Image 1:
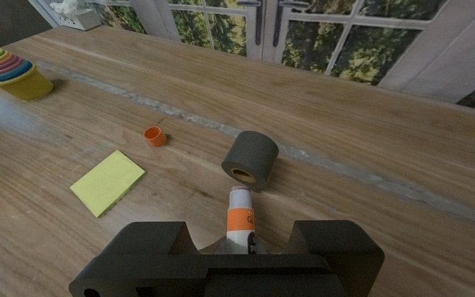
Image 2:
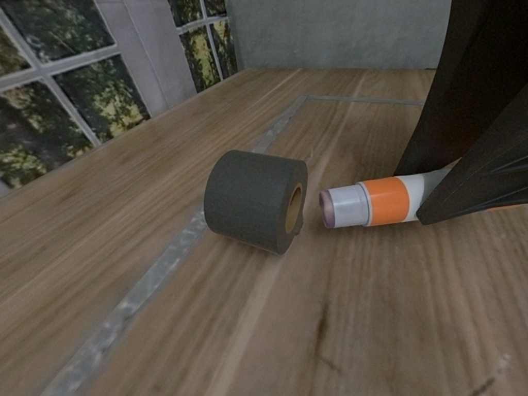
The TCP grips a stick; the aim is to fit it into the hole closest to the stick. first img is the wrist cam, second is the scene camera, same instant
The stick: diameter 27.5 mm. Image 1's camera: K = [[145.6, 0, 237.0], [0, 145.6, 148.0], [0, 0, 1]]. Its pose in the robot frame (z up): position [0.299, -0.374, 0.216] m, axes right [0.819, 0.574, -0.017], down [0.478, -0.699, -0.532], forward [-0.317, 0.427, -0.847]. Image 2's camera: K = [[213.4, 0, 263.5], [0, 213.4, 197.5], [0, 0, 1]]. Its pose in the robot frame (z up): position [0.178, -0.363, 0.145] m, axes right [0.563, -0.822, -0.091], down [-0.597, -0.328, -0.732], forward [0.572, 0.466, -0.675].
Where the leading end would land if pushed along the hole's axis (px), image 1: [245, 176]
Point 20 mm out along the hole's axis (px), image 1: [236, 190]
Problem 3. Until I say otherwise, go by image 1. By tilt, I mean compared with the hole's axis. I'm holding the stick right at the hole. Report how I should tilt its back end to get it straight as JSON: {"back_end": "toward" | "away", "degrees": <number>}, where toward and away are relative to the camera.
{"back_end": "away", "degrees": 10}
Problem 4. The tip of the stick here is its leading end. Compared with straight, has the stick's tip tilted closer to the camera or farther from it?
Farther from the camera.
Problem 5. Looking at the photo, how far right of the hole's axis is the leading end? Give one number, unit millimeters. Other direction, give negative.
3.4
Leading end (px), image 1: [240, 188]
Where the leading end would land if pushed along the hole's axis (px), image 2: [296, 203]
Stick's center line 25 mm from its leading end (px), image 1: [240, 211]
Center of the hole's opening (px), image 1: [243, 175]
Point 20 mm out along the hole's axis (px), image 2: [325, 216]
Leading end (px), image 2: [320, 209]
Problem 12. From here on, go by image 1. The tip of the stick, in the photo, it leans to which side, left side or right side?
left
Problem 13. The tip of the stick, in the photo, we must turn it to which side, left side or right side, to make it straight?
right
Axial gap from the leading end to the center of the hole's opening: 16.2 mm
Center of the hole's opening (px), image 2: [294, 208]
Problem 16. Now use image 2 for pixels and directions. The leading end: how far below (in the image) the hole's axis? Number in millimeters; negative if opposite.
-3.0
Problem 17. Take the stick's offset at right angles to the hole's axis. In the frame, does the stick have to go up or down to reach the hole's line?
It has to go down in the frame.
